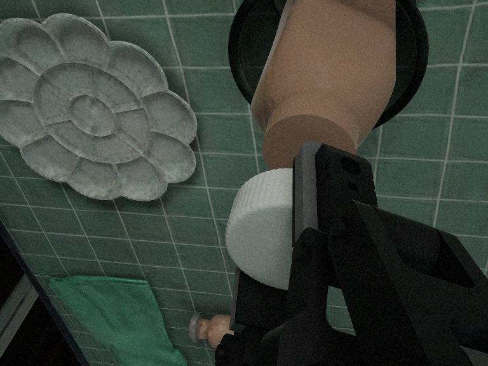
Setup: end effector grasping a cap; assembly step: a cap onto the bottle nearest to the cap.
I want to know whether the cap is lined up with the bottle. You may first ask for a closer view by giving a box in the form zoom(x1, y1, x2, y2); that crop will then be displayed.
zoom(150, 40, 400, 290)
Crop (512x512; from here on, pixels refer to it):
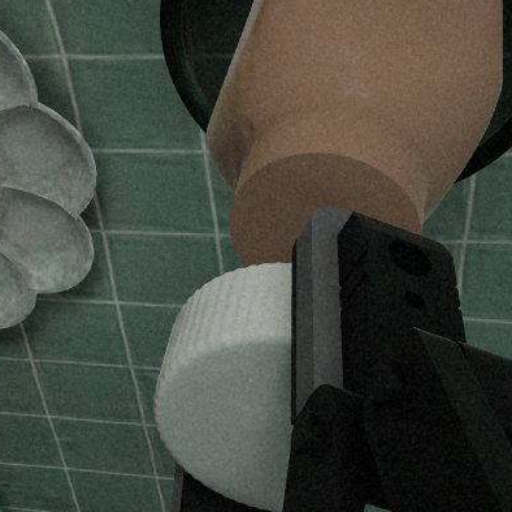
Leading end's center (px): (296, 360)
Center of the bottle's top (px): (323, 233)
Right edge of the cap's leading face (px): (423, 385)
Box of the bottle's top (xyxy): [228, 152, 422, 305]
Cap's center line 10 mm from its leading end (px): (287, 406)
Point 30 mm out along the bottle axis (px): (300, 351)
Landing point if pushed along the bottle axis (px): (319, 241)

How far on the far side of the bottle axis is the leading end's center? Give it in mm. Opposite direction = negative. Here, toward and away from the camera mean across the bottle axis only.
2

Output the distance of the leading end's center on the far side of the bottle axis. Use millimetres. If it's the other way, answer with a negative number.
2

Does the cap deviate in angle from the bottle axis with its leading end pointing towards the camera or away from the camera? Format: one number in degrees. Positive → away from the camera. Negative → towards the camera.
1
